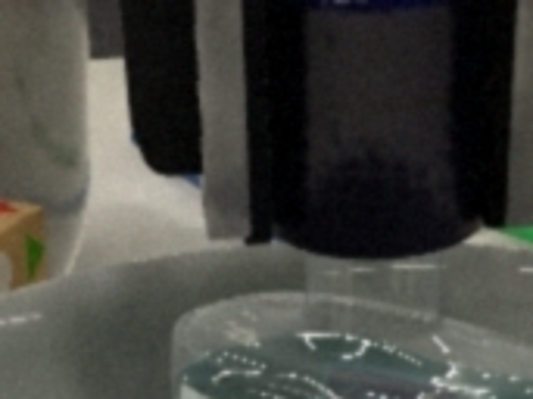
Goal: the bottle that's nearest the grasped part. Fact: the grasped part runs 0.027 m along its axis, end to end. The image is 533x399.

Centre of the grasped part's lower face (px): (377, 216)
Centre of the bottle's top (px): (370, 316)
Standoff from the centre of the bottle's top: 11.9 mm
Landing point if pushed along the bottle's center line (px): (372, 321)
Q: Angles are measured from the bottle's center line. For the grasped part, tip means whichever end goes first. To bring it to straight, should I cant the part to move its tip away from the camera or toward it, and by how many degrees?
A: Tip toward the camera, 6°
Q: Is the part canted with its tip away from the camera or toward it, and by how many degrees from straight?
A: Tip away from the camera, 6°
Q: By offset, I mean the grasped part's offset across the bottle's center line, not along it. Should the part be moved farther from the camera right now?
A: Yes
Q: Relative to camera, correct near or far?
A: Far
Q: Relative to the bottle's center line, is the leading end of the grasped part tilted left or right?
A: Right
